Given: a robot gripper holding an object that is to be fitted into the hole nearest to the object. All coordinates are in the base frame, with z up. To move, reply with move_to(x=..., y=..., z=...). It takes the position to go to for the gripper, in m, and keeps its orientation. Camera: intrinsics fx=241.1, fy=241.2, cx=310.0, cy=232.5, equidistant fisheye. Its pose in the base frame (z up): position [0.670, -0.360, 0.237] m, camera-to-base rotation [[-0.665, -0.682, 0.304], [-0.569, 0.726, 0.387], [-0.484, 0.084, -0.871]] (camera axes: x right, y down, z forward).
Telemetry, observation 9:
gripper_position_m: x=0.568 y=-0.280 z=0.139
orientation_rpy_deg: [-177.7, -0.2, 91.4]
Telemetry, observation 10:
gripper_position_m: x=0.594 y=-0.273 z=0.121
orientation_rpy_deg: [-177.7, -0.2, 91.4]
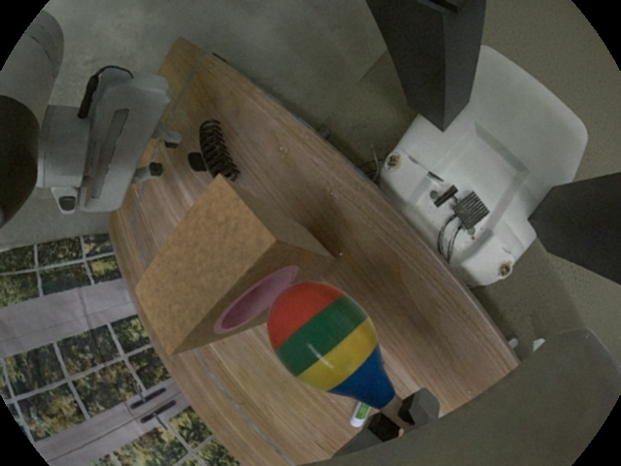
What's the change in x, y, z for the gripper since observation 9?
x=0.026 y=0.007 z=-0.018
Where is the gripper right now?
x=0.594 y=-0.273 z=0.121
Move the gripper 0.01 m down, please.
move_to(x=0.594, y=-0.273, z=0.111)
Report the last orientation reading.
[-177.7, -0.2, 91.4]
